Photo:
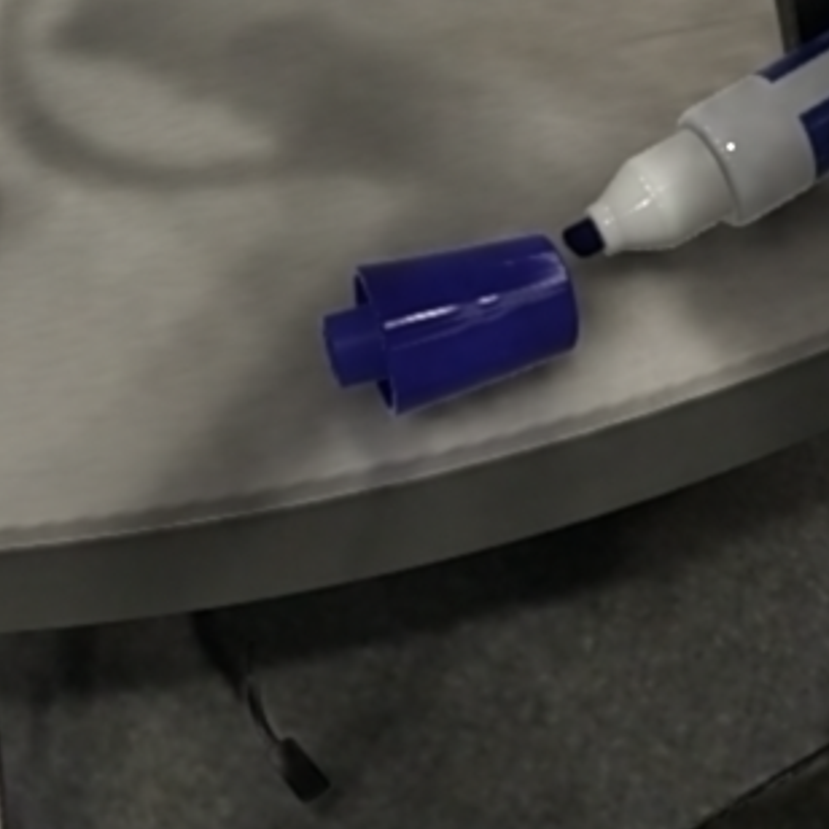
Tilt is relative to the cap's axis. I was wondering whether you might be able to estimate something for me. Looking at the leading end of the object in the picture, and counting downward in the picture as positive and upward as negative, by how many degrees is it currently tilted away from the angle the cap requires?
+11.0°
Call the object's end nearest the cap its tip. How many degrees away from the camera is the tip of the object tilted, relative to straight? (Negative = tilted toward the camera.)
13.9°
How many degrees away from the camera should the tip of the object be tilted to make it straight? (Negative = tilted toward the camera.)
-13.9°
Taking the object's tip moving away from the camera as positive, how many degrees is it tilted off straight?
13.9°
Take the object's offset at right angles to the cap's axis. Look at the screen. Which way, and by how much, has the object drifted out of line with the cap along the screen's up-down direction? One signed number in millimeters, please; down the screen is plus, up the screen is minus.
-5.2 mm
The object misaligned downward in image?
No
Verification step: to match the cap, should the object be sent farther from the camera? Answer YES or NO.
NO
